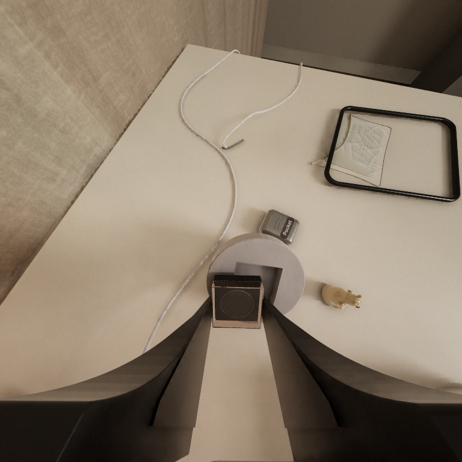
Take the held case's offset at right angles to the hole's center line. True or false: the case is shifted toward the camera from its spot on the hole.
False

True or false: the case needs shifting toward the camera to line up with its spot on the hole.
True

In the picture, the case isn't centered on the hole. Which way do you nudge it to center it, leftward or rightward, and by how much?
Rightward, 18.4 mm

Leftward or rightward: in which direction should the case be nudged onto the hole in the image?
Rightward

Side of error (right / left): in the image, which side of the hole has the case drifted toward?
Left

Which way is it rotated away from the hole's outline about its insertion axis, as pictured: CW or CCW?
CCW

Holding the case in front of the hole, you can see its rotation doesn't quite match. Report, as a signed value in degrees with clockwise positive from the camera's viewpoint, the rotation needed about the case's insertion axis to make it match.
+8 degrees

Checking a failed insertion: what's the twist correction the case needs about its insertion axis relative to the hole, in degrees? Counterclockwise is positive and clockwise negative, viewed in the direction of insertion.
-8°
